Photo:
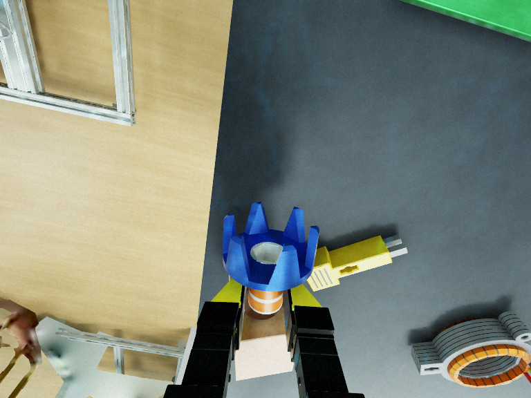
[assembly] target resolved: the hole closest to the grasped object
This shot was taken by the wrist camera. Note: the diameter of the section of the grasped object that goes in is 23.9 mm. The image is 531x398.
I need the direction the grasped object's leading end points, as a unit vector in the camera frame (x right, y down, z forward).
[-0.05, 0.91, 0.41]
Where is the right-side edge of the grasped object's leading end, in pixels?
(282, 301)
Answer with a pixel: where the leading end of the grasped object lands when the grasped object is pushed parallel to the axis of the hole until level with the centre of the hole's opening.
(265, 304)
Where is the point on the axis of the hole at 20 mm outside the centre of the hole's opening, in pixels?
(262, 283)
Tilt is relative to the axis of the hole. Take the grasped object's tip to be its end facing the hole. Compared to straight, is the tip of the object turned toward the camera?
Yes
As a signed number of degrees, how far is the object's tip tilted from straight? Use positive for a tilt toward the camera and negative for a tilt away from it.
+8.1°
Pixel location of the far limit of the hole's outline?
(262, 285)
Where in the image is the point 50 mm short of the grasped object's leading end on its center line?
(269, 240)
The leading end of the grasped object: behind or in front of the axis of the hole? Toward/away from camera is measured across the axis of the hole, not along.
In front
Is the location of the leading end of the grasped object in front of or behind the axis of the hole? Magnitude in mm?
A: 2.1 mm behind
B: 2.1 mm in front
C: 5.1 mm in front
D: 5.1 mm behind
B
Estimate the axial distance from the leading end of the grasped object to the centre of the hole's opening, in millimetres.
4.3 mm
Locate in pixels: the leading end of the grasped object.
(265, 300)
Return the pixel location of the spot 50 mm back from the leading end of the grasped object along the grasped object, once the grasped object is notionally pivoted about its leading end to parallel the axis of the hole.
(268, 247)
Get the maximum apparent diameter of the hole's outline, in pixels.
39 px
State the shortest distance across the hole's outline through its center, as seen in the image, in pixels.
34 px
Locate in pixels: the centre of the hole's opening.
(261, 301)
